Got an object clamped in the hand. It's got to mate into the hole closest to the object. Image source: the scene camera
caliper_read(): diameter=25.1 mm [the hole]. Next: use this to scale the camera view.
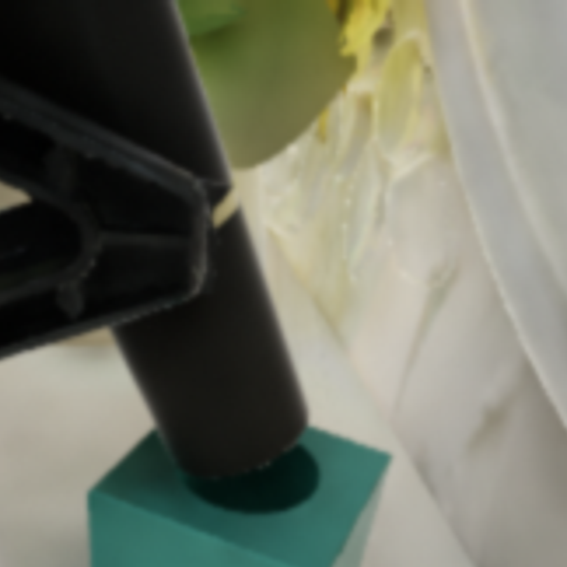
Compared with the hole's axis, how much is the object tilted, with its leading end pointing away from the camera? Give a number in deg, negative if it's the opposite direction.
-1
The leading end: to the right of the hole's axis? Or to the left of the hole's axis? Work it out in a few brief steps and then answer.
Leading end at (240, 434), hole at (248, 466)
Gap along the axis ≈ 5.9 mm
Pushed straight in, it lands at (237, 463)
Its miss has a component of 11.5 px to the left
Scale that way ≈ 5.78 px/mm
Offset = 11.5 / 5.78 = 2.0 mm
Answer: left
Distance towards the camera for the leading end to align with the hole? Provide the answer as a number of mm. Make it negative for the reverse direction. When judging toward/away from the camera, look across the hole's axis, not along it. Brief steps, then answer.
Leading end at (240, 434), hole at (248, 466)
Gap along the axis ≈ 5.9 mm
Pushed straight in, it lands at (237, 463)
Its miss has a component of 2.0 px further from the camera
Scale that way ≈ 3.45 px/mm
Offset = 2.0 / 3.45 = 0.6 mm
Answer: 0.6
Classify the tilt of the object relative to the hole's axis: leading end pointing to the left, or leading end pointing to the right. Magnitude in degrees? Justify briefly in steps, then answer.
Leading end at (240, 434)
50 mm back along its center line: (110, 112)
If it were straight, that would be at (282, 97)
The difference has a component of 173.3 px to the left
At about 8.04 px/mm, that's 173.3 / 8.04 = 21.6 mm
Its top leans asin(21.6 / 50) = 26° that way, so its leading end points to the right
Answer: right, 26°
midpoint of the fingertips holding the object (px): (205, 204)
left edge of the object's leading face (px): (173, 452)
